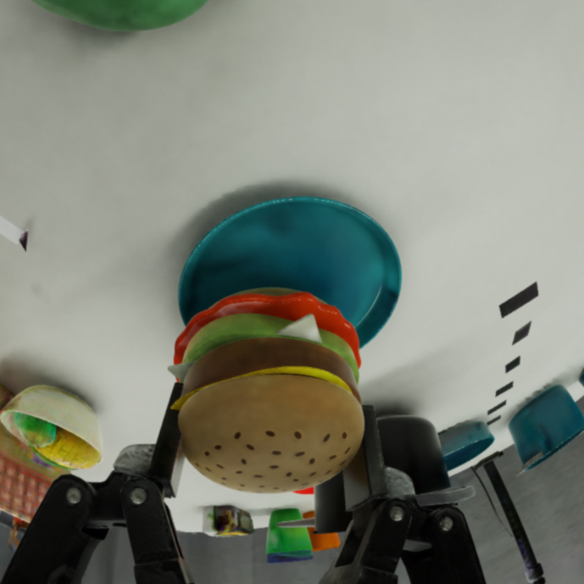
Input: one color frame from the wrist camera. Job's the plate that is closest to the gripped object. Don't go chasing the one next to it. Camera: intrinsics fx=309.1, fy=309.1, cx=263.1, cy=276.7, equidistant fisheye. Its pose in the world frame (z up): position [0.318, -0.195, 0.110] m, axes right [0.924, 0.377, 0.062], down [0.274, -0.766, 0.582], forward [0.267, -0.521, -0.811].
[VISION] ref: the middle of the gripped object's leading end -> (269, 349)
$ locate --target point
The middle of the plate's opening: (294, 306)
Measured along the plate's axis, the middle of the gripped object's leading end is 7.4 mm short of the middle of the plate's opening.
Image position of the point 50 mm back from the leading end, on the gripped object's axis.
(273, 449)
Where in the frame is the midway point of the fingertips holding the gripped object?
(272, 400)
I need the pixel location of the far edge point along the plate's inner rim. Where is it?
(300, 372)
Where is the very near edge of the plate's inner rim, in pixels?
(282, 201)
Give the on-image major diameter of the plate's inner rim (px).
220 px
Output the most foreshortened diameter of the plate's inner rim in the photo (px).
169 px
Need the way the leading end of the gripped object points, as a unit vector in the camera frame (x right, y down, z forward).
[-0.01, -0.53, 0.85]
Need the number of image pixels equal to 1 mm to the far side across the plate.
1.7
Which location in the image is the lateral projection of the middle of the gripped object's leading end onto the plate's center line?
(296, 318)
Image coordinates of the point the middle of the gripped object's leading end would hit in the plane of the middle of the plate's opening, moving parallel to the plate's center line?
(268, 337)
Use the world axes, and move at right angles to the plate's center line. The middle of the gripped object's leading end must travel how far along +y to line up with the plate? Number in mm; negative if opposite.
21.1
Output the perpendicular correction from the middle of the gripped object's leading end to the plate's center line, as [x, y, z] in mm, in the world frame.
[3.3, 21.1, 0.0]
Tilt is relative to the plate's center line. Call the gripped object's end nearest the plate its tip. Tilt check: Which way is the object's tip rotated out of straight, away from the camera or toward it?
The tip is rotated 4° away from the camera.
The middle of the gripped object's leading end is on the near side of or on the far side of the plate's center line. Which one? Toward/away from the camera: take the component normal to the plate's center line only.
Far side
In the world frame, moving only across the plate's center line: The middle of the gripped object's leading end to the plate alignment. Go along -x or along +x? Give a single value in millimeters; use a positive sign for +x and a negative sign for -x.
3.3
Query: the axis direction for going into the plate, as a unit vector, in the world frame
[0.00, 0.00, -1.00]
